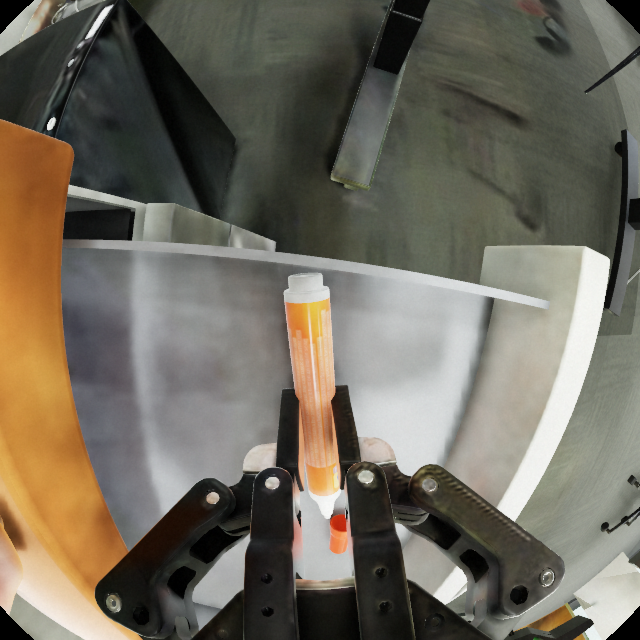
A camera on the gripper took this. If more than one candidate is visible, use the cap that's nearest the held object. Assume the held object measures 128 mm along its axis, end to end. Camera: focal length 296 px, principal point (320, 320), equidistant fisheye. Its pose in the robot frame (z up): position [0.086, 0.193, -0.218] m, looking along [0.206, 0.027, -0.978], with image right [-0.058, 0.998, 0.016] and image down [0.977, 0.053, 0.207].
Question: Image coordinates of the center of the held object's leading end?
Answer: (327, 517)
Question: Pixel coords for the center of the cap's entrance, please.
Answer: (342, 523)
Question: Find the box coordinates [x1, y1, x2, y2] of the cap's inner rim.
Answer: [331, 515, 353, 531]
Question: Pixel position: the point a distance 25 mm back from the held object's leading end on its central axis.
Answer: (324, 488)
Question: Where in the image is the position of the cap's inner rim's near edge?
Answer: (341, 531)
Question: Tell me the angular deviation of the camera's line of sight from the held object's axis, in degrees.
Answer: 36
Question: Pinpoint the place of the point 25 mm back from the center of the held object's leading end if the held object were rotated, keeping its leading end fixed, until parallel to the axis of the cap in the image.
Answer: (331, 486)
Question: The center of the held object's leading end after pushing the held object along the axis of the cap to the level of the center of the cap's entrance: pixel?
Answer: (326, 527)
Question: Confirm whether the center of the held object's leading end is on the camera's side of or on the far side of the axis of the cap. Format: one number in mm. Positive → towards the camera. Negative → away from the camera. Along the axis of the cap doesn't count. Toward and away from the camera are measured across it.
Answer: 5.2
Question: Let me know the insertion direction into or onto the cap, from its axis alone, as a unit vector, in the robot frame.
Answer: [1.00, 0.00, 0.00]
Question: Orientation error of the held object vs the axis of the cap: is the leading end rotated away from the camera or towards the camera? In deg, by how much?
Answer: 5° away
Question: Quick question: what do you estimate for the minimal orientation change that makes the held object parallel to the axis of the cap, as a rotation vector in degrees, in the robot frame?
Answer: [0, -4, -8]
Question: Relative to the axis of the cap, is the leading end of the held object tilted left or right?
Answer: right
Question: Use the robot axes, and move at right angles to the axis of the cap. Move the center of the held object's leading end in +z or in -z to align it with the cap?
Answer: -z
